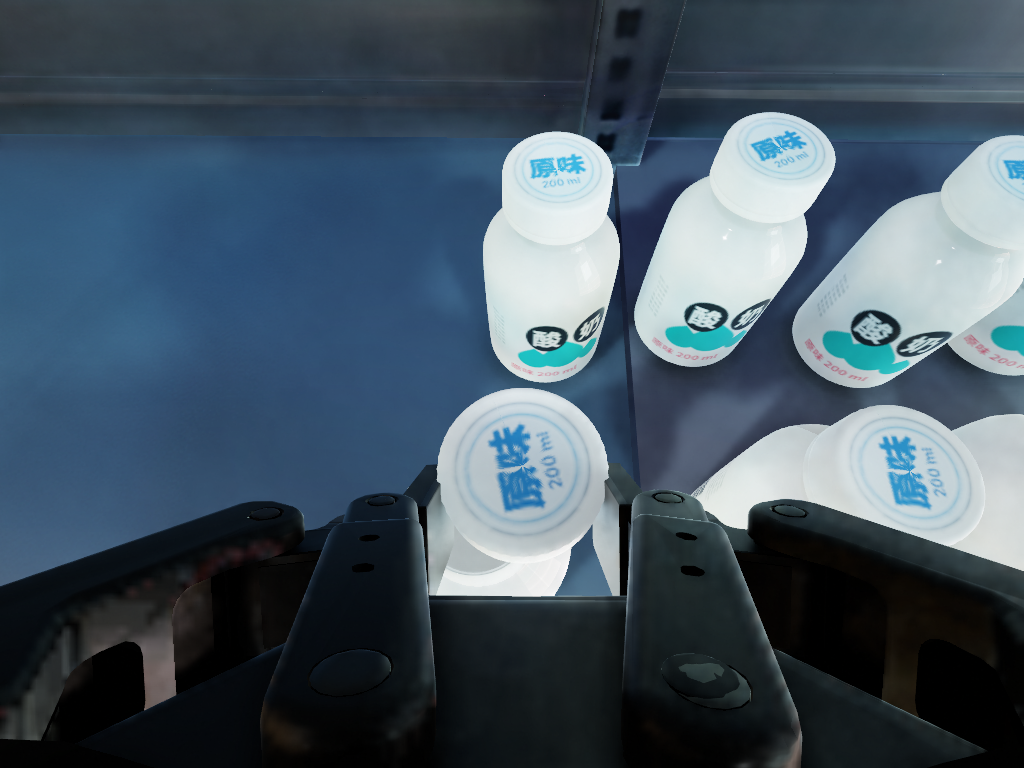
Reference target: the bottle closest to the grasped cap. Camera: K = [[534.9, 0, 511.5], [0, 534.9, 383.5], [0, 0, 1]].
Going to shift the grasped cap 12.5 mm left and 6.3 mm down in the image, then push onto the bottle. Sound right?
Yes. It's already straight, so go ahead.
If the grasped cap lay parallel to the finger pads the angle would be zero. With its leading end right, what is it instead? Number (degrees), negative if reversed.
0
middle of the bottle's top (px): (475, 512)
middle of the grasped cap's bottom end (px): (522, 481)
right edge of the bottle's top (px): (538, 512)
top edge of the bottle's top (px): (477, 451)
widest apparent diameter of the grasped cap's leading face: 156 px
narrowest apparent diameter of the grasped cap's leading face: 155 px
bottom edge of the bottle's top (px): (473, 579)
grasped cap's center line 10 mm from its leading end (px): (522, 472)
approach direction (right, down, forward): [0.01, 0.40, 0.92]
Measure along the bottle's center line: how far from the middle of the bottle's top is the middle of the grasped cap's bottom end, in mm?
Unclear when looking along the axis: probably 0 to 13 mm. A side view would settle it.
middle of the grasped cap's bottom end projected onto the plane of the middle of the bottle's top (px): (522, 488)
